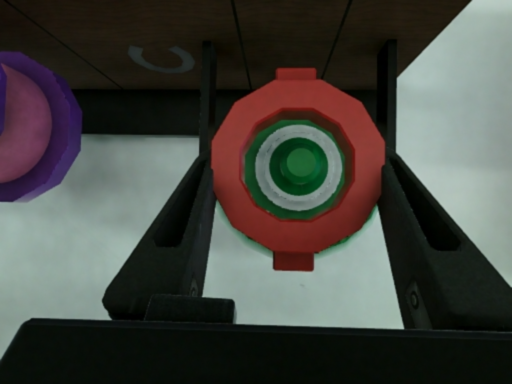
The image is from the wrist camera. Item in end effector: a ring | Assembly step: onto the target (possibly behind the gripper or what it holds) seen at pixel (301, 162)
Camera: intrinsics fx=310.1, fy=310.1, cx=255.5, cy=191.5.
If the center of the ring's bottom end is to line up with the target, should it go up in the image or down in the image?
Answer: up

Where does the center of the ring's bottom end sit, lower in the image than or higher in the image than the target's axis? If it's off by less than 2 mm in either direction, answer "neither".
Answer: lower
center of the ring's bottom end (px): (294, 169)
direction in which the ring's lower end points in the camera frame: [0.06, 0.05, 1.00]

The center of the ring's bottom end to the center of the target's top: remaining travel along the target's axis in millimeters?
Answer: Unclear when looking along the axis: about 20 to 36 mm. A side view would help.
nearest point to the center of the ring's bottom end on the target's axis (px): (307, 153)
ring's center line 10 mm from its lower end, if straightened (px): (295, 166)
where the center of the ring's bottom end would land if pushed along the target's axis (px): (290, 175)
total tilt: 1 deg
